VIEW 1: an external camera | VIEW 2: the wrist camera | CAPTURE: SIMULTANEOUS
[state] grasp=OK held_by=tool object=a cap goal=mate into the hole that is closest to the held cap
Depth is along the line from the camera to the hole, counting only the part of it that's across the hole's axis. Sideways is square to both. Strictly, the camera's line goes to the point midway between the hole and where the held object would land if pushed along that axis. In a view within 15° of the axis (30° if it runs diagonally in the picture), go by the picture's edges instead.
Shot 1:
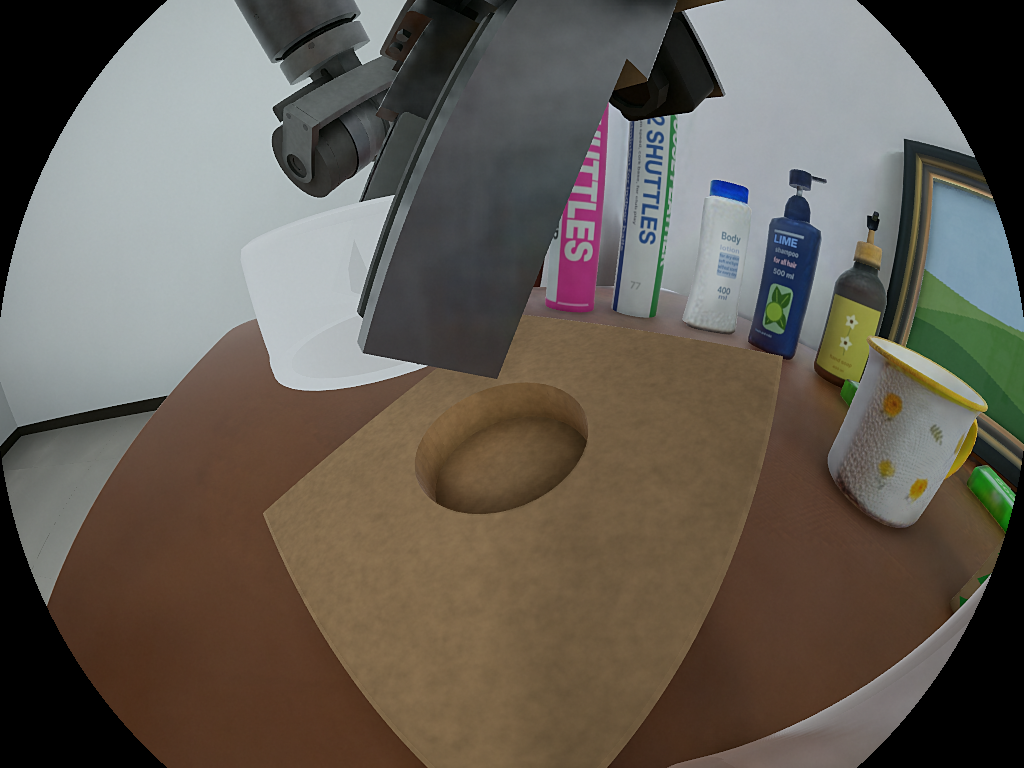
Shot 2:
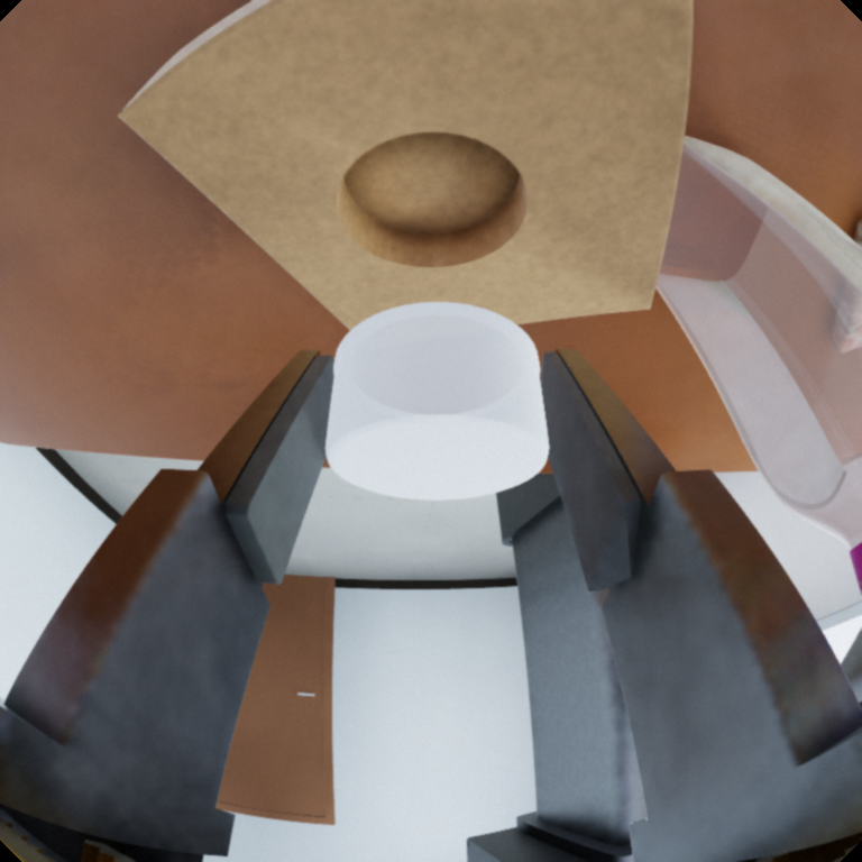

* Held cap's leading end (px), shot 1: (385, 329)
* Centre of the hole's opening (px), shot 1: (497, 437)
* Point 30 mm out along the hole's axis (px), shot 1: (450, 320)
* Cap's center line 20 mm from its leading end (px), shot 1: (359, 213)
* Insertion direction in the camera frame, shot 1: [0.26, 0.79, 0.55]
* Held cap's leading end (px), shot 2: (436, 373)
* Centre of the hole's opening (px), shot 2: (432, 209)
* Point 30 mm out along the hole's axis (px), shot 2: (434, 326)
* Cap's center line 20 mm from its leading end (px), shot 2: (437, 468)
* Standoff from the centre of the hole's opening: 34.1 mm
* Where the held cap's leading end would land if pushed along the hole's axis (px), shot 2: (434, 244)
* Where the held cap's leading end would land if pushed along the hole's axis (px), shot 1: (454, 465)
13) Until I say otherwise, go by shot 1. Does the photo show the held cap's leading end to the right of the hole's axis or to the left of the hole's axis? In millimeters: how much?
Left, 11.2 mm
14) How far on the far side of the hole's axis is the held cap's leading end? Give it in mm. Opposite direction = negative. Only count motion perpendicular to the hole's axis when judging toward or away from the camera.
-2.2
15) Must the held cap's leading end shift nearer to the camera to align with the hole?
No
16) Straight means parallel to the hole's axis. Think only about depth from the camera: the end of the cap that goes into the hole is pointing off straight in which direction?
Toward the camera
